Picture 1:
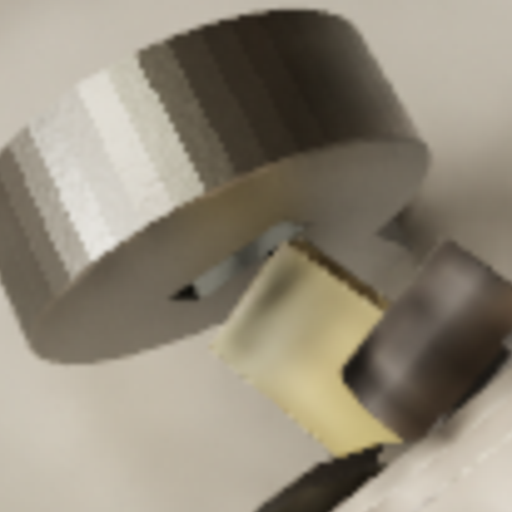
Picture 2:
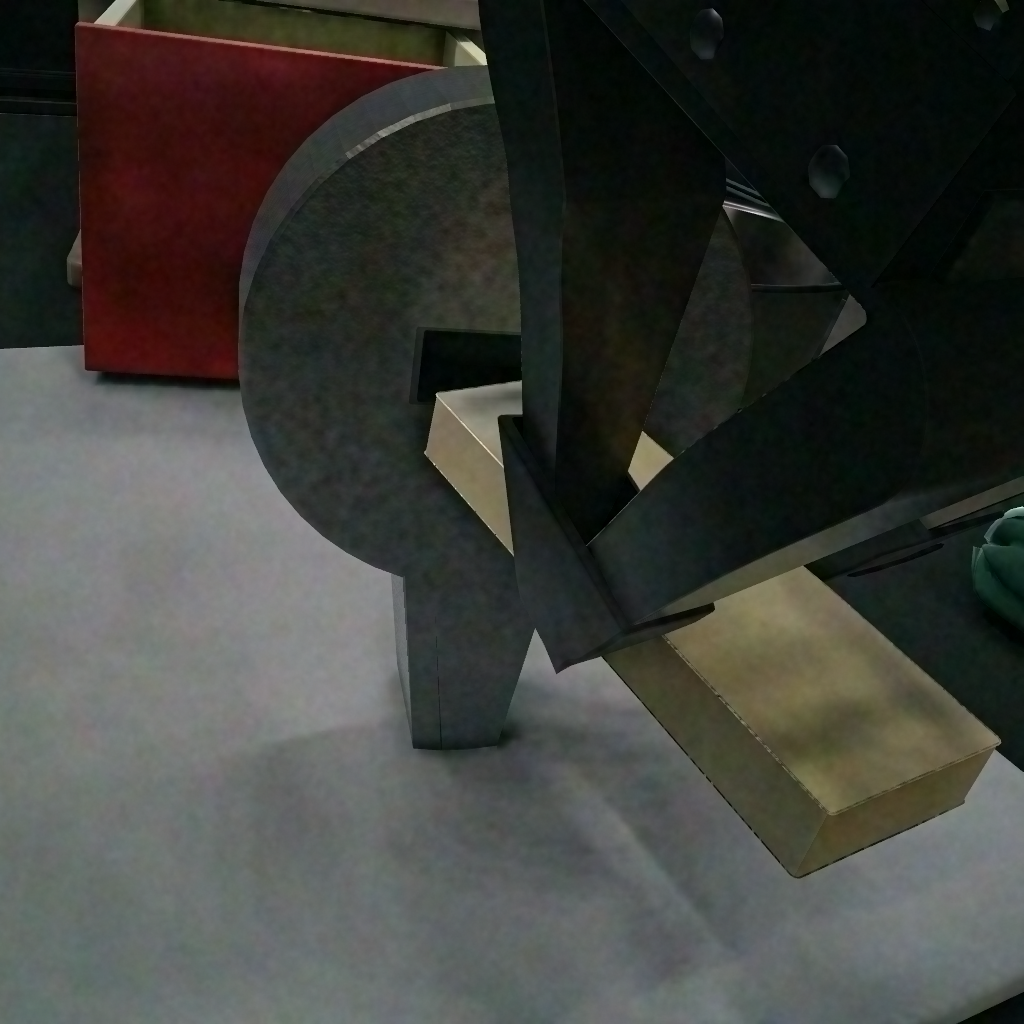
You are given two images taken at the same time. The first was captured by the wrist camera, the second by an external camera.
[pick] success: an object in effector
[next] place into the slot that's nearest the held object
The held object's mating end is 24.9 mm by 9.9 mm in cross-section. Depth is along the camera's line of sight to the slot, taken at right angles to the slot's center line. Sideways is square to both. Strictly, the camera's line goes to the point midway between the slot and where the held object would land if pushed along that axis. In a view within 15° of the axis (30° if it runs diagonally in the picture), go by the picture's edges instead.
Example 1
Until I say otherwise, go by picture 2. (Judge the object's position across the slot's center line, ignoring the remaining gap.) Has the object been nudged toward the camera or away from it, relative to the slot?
Away from it
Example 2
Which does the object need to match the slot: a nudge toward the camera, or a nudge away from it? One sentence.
It needs a nudge toward the camera.
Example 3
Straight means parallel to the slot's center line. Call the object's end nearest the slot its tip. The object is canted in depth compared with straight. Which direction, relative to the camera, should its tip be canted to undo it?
Away from the camera
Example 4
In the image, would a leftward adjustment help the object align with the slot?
No
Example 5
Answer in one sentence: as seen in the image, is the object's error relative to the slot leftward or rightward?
Its error is leftward.
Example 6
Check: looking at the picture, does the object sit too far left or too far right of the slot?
Too far left
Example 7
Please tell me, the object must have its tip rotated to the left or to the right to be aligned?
To the right.
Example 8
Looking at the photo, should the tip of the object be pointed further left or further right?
It should be pointed further right.
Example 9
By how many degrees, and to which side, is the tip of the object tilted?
15° to the left
